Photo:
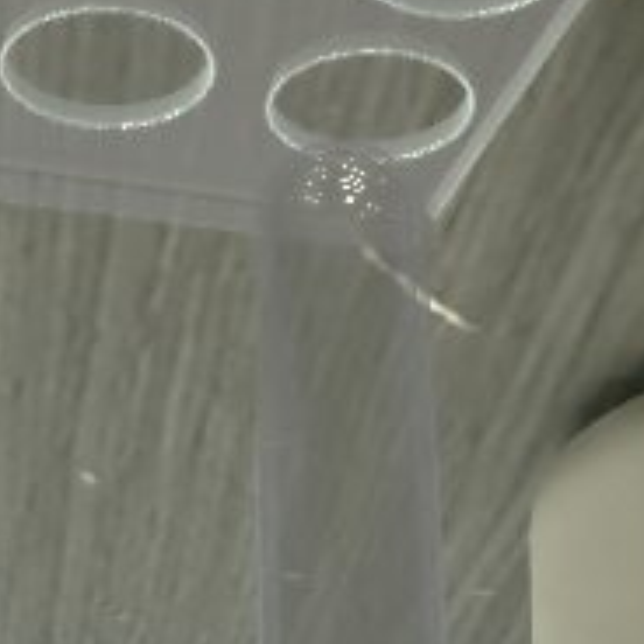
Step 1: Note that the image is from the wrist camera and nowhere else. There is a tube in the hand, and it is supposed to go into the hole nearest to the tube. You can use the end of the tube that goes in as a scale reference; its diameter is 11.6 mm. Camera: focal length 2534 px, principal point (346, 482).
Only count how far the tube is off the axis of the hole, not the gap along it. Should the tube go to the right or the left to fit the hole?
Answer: It should go to the right.
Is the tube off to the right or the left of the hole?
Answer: It's off to the left.
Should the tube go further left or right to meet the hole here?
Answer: right
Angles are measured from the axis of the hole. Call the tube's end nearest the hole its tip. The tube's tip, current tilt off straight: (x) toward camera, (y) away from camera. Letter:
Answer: y
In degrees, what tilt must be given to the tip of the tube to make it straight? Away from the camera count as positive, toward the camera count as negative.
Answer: -3°
